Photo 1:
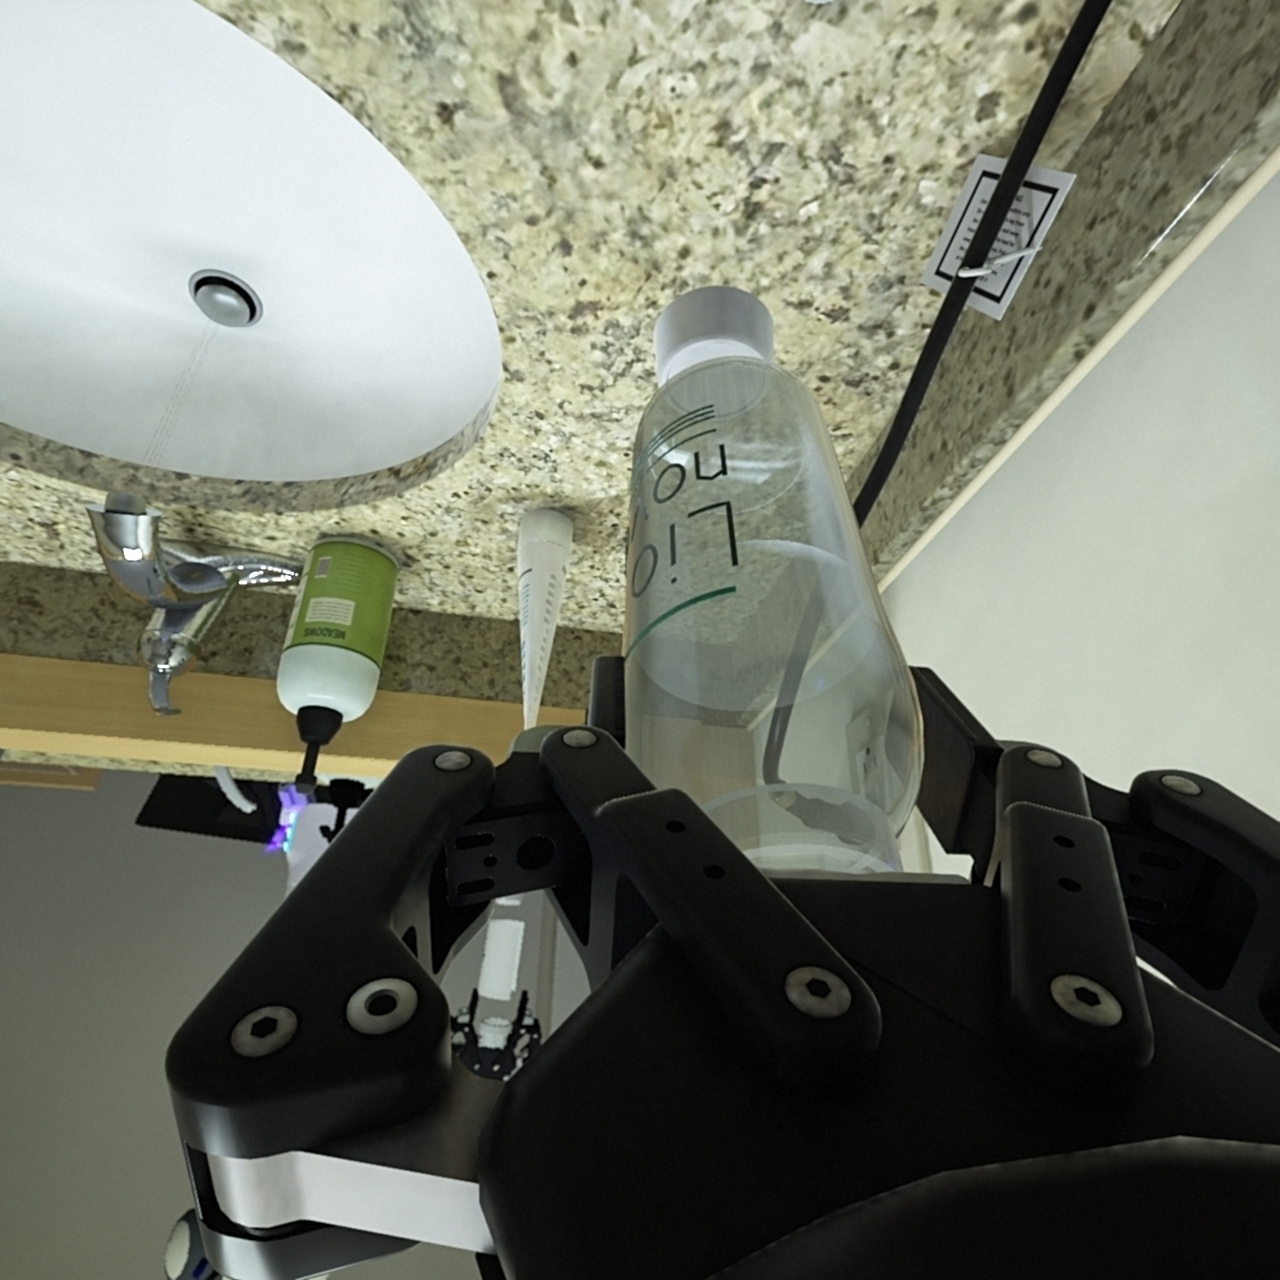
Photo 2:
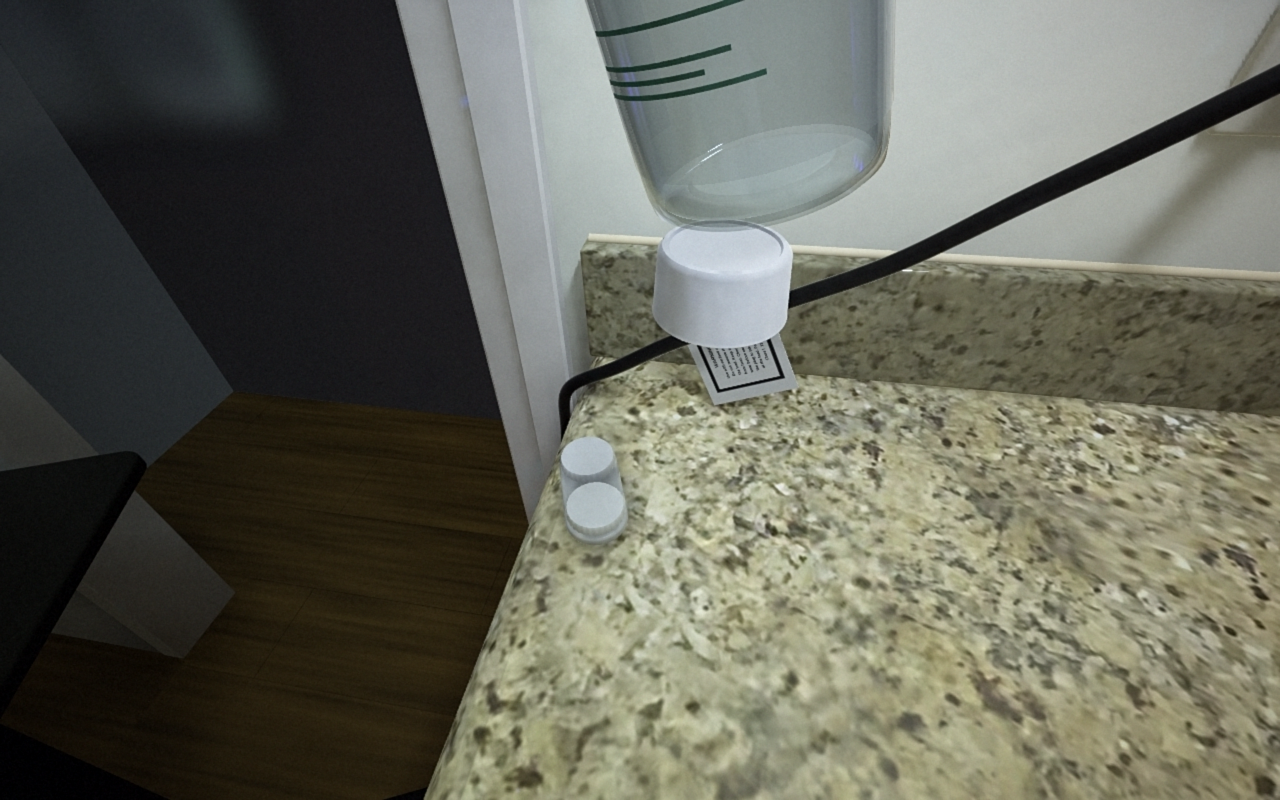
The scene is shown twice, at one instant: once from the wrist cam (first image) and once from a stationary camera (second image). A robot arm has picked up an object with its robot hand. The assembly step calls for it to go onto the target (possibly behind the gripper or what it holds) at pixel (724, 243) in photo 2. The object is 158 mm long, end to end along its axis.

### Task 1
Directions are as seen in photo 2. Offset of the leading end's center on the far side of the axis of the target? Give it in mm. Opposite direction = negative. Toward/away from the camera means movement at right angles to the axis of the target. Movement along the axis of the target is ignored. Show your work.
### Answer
Photo 2: leading end at [762, 178], target at [724, 243]
Photo 1: leading end at [728, 440], target at [715, 382]
Let g be the gap along the axis, d the offset away from photo 2's camera, and s the offset to the right in photo 2
s ≈ 7.5 mm
In photo 2 it looks 15.5 mm out along the axis: 0.91 g + 0.42 d - 0.01 s = 15.5
In photo 1 it looks 3.2 mm across the axis (right is positive): 0.94 d - 0.34 s = 3.2
Solving: g = 14.3 mm, d = 6.1 mm
Answer: 6.1
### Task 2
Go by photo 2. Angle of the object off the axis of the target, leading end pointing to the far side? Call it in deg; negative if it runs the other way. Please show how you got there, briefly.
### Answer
If it were straight, the object would be seen about 71° from end-on
It's seen about 68° from end-on
Its rear end leans 71 - 68 = 3° to the near side, so its leading end points to the far side
Answer: 3
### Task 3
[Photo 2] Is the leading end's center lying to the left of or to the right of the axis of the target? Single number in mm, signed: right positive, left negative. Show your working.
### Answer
Leading end at [762, 178], target at [724, 243]
Gap along the axis ≈ 14.4 mm
Pushed straight on, it lands at [755, 235]
Its miss has a component of 29.5 px right
Scale that way ≈ 3.96 px/mm
Offset = 29.5 / 3.96 = 7.4 mm
Answer: 7.4
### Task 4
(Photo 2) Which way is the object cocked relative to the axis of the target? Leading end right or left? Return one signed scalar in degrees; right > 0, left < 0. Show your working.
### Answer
Leading end at [762, 178]
30 mm back along its center line: [741, 35]
If it were straight, that would be at [782, 28]
The difference has a component of 39.5 px left
At about 4.96 px/mm, that's 39.5 / 4.96 = 8.0 mm
Its rear end leans asin(8.0 / 30) = 15° that way, so its leading end points right
Answer: 15
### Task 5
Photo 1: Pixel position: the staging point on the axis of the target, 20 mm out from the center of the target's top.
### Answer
[717, 434]
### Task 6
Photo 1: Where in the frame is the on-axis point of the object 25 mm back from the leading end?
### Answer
[734, 490]
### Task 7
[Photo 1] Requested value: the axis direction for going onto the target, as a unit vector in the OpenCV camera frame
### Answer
[0.02, -0.88, 0.47]
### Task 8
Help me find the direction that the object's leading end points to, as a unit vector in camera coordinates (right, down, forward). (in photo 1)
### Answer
[0.01, -0.72, 0.69]
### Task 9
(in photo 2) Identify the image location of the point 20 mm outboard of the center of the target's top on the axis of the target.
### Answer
[732, 160]
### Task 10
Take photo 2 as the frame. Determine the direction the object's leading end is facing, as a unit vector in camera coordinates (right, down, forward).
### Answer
[0.29, 0.72, 0.64]
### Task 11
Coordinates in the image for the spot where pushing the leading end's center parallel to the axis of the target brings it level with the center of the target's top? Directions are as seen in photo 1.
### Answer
[726, 404]
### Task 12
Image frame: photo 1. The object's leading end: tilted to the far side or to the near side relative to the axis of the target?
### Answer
far side
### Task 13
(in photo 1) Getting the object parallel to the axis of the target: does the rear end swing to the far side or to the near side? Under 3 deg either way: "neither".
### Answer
far side
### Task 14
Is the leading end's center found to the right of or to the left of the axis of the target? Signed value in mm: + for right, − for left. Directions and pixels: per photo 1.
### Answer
3.1
